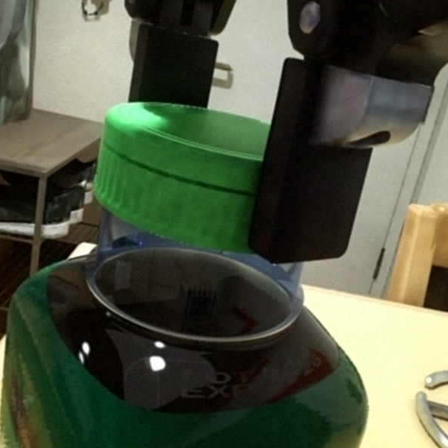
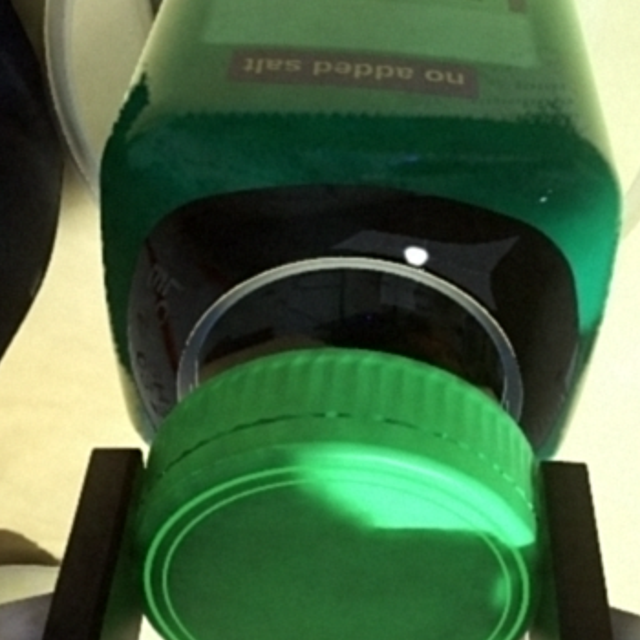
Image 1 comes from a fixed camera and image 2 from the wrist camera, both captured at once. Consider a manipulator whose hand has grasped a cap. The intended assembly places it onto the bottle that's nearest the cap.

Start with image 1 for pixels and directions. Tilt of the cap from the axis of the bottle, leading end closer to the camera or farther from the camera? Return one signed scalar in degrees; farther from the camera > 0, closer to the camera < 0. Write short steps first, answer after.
If it were straight, the cap would be seen about 72° from end-on
It's seen about 72° from end-on
Its tail end leans 72 - 72 = 0°
Answer: 0
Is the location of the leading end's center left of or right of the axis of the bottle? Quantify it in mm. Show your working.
Leading end at (216, 203), bottle at (198, 270)
Gap along the axis ≈ 18.6 mm
Pushed straight on, it lands at (202, 270)
Its miss has a component of 3.6 px right
Scale that way ≈ 3.9 px/mm
Offset = 3.6 / 3.9 = 0.9 mm
Answer: Right, 0.9 mm
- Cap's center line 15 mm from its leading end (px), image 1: (228, 144)
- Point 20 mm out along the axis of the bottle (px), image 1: (213, 197)
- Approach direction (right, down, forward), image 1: [-0.21, 0.93, 0.29]
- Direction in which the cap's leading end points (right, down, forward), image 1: [-0.21, 0.93, 0.29]
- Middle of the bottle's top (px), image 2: (349, 407)
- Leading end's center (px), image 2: (343, 496)
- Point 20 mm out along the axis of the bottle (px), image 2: (343, 499)
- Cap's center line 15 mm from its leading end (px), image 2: (338, 576)
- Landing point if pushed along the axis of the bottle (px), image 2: (348, 411)
